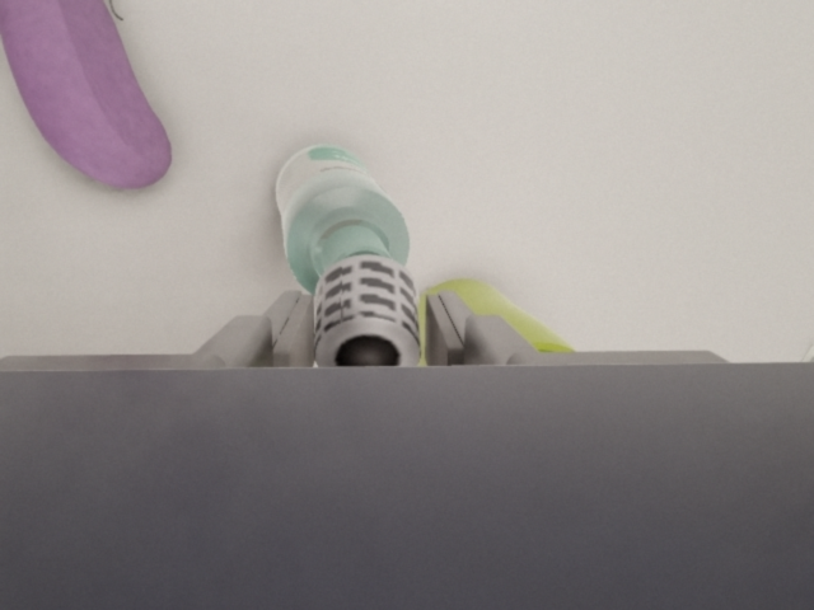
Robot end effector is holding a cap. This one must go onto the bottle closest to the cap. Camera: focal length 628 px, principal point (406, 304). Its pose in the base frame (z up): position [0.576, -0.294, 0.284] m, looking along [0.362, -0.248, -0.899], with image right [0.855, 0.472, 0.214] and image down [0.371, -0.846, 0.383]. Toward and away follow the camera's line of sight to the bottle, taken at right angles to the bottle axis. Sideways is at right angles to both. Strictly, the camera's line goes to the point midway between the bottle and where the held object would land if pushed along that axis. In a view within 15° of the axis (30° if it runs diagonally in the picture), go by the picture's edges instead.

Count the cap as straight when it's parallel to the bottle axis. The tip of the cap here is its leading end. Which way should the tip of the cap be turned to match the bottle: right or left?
Left

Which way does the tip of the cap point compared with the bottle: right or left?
Right

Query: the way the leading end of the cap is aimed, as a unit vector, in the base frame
[-0.01, 0.33, -0.95]

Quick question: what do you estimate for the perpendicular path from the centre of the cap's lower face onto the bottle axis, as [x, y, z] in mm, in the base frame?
[0.6, 0.7, 0.0]

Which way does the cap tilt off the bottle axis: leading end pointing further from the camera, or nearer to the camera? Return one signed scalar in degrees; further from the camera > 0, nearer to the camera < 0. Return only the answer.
-13

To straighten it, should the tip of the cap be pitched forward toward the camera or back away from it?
The tip should be pitched back away from the camera.
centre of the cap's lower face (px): (367, 296)
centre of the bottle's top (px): (363, 279)
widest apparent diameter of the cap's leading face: 103 px
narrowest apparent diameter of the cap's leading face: 80 px
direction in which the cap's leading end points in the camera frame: [-0.05, -0.64, 0.77]
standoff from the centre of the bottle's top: 12 mm
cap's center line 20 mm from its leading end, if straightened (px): (380, 328)
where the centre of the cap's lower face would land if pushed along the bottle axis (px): (360, 281)
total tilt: 19 degrees
